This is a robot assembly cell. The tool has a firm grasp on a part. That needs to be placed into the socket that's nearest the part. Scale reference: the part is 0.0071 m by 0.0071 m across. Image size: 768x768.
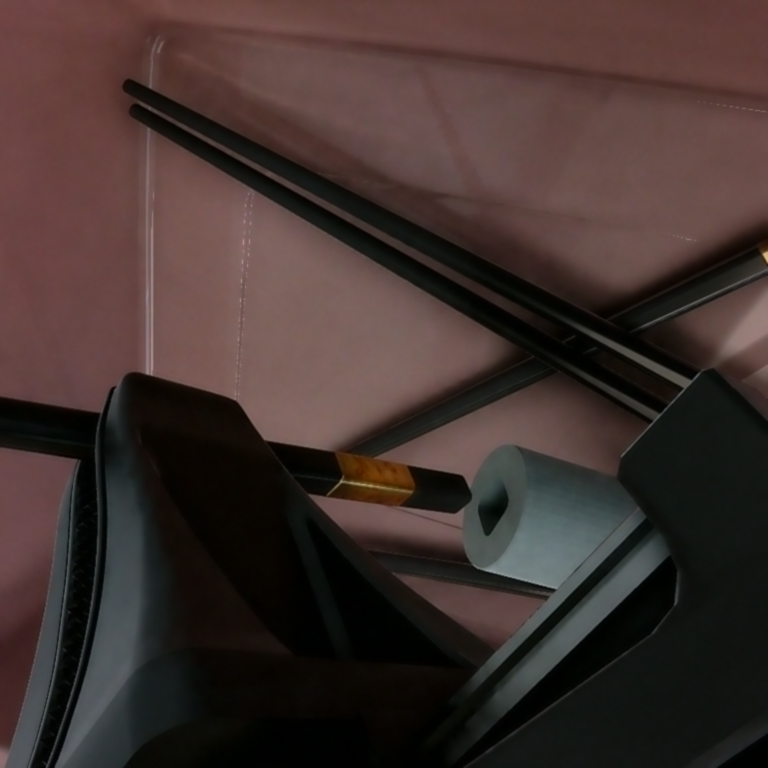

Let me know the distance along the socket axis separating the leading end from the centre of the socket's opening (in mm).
10 mm

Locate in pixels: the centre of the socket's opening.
x=492, y=505

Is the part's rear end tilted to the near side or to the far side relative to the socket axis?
near side

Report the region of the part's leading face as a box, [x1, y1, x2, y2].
[442, 472, 476, 517]

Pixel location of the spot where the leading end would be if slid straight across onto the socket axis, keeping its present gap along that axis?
x=453, y=493

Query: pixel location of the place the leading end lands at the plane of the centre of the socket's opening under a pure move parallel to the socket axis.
x=499, y=506

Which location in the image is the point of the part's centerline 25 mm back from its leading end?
x=375, y=481

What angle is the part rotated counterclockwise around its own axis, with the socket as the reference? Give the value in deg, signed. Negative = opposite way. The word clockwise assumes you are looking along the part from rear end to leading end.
-10

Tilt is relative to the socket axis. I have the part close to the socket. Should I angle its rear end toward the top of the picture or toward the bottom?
Top

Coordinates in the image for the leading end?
x=458, y=494

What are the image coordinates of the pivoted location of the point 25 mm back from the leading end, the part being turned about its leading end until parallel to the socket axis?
x=352, y=464

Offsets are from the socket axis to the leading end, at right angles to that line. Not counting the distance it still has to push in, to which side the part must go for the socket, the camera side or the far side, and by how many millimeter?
To the far side, 3 mm.

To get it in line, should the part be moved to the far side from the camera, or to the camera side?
To the far side from the camera, 3 mm.
